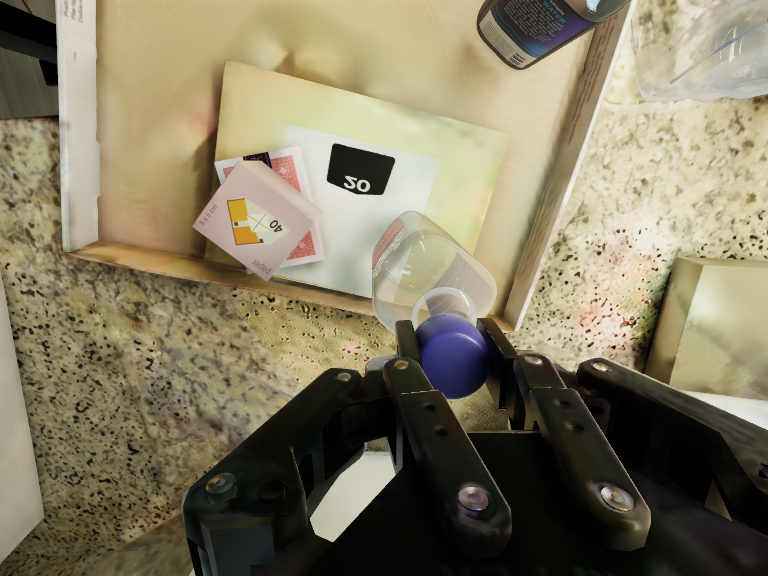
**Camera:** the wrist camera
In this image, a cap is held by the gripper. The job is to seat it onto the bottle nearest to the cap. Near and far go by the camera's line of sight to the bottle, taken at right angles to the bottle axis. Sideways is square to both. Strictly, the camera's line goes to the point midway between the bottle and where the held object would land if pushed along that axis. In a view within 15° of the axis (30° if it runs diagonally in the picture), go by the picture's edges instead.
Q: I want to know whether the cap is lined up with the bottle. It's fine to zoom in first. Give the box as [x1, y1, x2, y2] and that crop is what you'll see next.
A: [370, 250, 510, 390]
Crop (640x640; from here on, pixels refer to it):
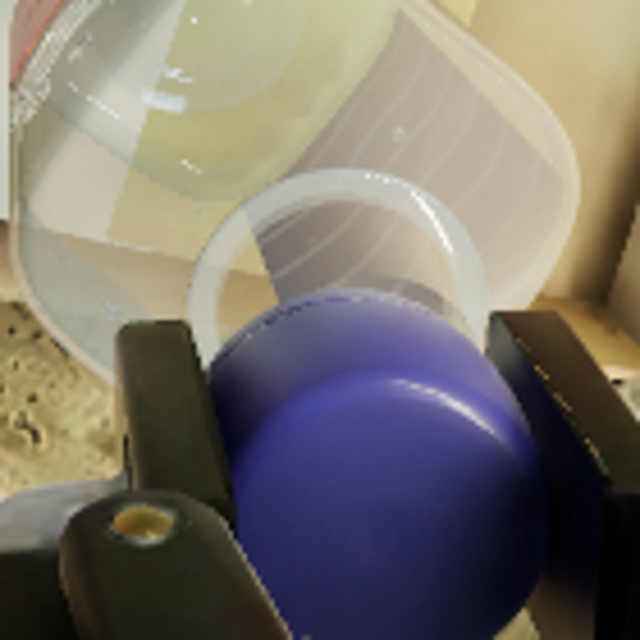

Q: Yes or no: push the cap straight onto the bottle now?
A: No. Swing the cap's rear end 2.4° to the far side, pivoting on its leading end. Move the cap 4.3 mm right and 2.3 mm to the far side. Then push it straight on.

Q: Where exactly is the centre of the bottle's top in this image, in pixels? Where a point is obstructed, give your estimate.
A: (368, 383)

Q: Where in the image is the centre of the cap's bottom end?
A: (340, 430)

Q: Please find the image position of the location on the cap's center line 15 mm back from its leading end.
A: (369, 502)

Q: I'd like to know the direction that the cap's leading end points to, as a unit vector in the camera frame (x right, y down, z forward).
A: [-0.01, -0.27, 0.96]

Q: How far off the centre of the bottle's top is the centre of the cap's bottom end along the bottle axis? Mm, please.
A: 11.2 mm

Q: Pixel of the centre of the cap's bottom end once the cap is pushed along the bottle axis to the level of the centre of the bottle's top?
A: (320, 380)

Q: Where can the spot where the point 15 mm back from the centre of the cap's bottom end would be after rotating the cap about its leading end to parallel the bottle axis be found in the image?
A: (371, 508)

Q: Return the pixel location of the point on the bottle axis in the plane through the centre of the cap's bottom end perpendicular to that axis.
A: (391, 433)
